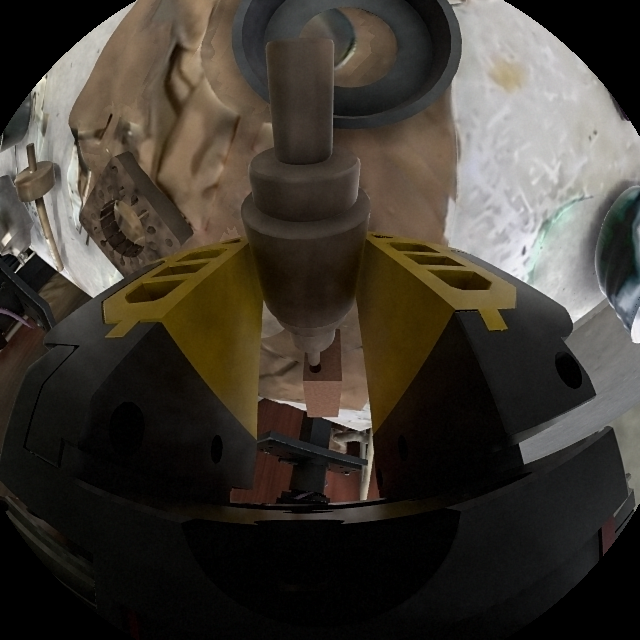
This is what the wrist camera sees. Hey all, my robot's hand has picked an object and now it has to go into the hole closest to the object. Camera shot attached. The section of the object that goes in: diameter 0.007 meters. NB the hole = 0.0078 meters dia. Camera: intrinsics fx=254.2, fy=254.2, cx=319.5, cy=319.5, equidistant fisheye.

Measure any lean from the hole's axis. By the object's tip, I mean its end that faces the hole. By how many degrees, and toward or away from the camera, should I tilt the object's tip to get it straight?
11.3 degrees, toward the camera.

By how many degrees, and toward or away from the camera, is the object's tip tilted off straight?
11.3 degrees, away from the camera.

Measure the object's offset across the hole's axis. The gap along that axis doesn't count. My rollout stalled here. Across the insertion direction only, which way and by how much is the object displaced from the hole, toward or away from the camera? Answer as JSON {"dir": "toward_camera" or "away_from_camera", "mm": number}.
{"dir": "away_from_camera", "mm": 1.5}
